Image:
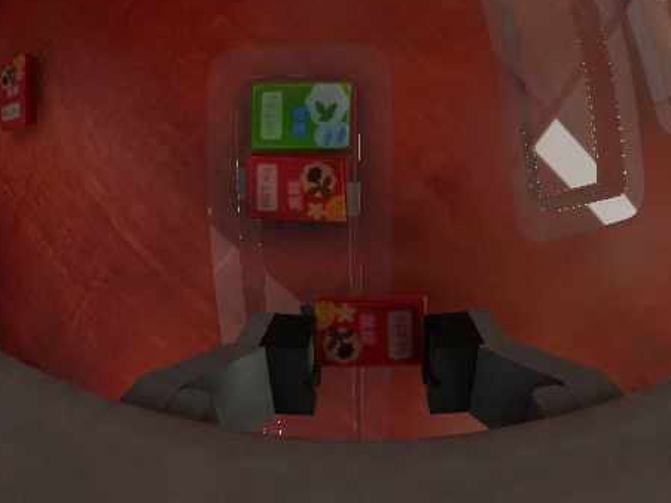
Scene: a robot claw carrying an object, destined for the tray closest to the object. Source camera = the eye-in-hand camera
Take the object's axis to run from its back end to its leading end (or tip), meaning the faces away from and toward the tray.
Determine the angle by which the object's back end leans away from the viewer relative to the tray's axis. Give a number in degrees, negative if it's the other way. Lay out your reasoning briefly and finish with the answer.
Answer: Leading end at [373, 327]
10 mm back along its center line: [374, 341]
If it were straight, that would be at [375, 348]
The difference has a component of 6.5 px toward the viewer
At about 3.92 px/mm, that's 6.5 / 3.92 = 1.7 mm
Its back end leans asin(1.7 / 10) = 10° that way, so its leading end points away from the viewer
Final answer: -10
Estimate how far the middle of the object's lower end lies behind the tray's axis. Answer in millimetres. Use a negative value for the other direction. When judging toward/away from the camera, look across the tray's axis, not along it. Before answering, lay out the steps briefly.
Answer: Leading end at [373, 327], tray at [302, 321]
Gap along the axis ≈ 5.4 mm
Pushed straight in, it lands at [372, 318]
Its miss has a component of 11.9 px toward the viewer
Scale that way ≈ 3.44 px/mm
Offset = 11.9 / 3.44 = 3.5 mm
Final answer: -3.5
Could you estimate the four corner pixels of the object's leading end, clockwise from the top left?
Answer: [317, 293], [427, 292], [426, 358], [319, 359]
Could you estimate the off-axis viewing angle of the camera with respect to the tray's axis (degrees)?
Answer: 28 degrees
